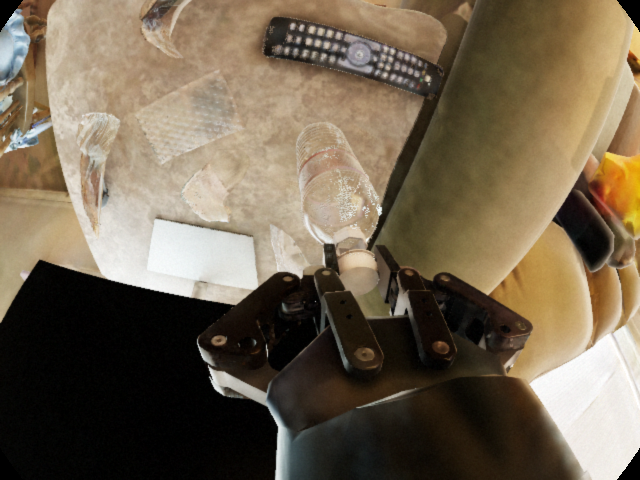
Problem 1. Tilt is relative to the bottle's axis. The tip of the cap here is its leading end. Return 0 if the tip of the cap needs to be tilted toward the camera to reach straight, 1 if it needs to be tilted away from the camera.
0
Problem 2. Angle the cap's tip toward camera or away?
toward
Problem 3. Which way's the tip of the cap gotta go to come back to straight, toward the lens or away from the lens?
Toward
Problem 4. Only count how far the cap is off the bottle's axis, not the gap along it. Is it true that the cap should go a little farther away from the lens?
Yes
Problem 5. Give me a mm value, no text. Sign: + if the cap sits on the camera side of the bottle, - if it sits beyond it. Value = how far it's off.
5.1
